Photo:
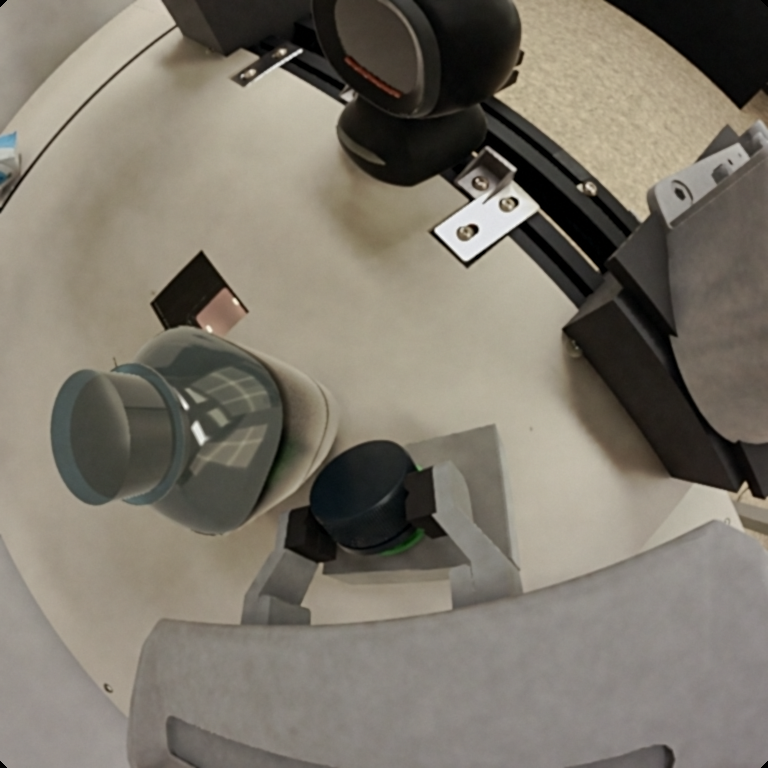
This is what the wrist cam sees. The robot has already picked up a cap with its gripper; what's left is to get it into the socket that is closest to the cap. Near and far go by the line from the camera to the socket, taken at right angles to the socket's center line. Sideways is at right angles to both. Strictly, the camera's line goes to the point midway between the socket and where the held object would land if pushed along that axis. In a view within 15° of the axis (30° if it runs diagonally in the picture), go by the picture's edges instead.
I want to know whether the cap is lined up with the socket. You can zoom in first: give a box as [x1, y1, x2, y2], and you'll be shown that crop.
[200, 390, 500, 690]
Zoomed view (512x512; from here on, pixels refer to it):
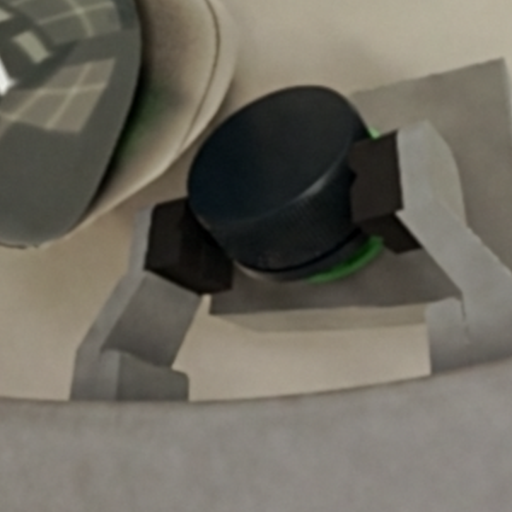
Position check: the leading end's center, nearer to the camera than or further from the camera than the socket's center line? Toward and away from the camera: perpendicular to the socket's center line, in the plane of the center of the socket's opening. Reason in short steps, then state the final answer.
Leading end at (307, 206), socket at (322, 198)
Gap along the axis ≈ 30.0 mm
Pushed straight in, it lands at (361, 246)
Its miss has a component of 60.2 px nearer to the camera
Scale that way ≈ 3.29 px/mm
Offset = 60.2 / 3.29 = 18.3 mm
=> nearer
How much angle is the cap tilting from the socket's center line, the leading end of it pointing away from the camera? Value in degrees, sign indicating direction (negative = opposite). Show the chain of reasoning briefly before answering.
Leading end at (307, 206)
10 mm back along its center line: (286, 176)
If it were straight, that would be at (285, 189)
The difference has a component of 9.4 px further from the camera
At about 3.95 px/mm, that's 9.4 / 3.95 = 2.4 mm
Its tail end leans asin(2.4 / 10) = 14° that way, so its leading end points nearer to the camera
=> -14
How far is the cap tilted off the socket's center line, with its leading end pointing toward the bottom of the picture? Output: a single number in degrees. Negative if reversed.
12
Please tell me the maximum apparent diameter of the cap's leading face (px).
182
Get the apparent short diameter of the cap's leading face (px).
119
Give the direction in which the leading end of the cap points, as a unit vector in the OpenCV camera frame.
[0.43, 0.80, 0.41]
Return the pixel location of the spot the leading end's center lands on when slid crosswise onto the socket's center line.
(266, 152)
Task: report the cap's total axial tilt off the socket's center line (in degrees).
19
